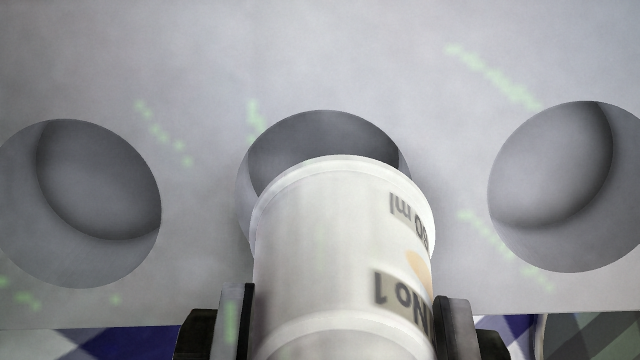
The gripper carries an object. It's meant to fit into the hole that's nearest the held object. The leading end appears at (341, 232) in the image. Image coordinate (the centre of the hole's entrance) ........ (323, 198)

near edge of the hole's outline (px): (319, 109)
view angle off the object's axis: 36°
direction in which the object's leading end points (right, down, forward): [0.02, -0.53, 0.85]
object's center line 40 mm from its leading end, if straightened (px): (347, 301)
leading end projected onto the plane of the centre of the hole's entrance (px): (340, 219)
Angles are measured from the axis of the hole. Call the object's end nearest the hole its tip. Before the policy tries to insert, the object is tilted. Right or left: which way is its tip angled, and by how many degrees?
Right, 2 degrees
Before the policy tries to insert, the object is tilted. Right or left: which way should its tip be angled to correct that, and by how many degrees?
Left, 2 degrees
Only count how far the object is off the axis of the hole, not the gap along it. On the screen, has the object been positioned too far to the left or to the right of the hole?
It has been positioned too far to the right.
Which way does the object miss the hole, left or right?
right
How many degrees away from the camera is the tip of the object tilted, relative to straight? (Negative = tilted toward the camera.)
-16°
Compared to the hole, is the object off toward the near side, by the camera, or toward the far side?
Toward the far side, 6.1 mm.
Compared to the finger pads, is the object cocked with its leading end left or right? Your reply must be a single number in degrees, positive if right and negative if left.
0
